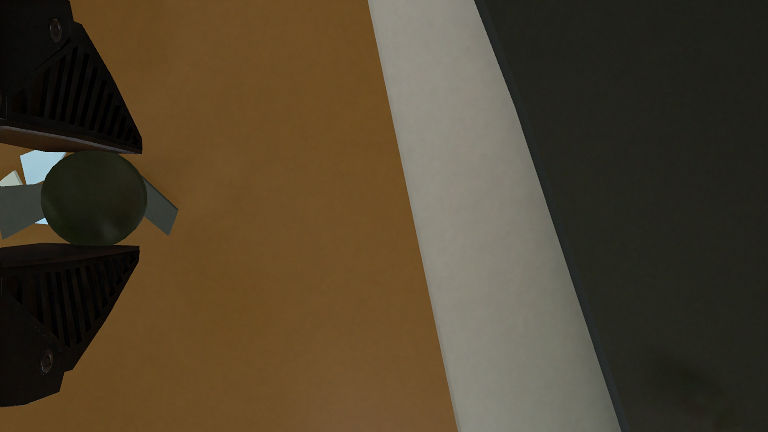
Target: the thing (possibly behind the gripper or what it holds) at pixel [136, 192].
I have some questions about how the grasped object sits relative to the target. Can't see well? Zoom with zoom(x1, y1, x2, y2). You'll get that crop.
zoom(30, 120, 220, 310)
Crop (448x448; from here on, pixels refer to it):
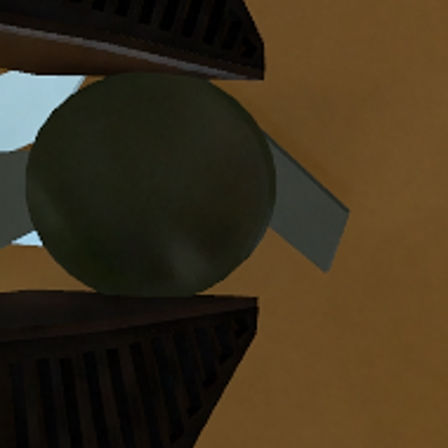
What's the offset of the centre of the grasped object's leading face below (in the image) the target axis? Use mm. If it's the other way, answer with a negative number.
-2.5
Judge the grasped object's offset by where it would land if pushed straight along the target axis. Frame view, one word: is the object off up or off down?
up
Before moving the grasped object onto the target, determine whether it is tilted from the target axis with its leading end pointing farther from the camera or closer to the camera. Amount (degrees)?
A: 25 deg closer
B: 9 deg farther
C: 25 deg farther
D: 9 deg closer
B
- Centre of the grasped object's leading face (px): (160, 182)
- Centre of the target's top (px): (251, 171)
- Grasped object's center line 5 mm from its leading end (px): (150, 187)
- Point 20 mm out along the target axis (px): (198, 191)
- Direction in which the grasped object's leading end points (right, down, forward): [-0.16, -0.13, 0.98]
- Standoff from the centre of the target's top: 30.2 mm
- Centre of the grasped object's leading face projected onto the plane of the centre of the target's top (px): (245, 153)
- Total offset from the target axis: 2.5 mm
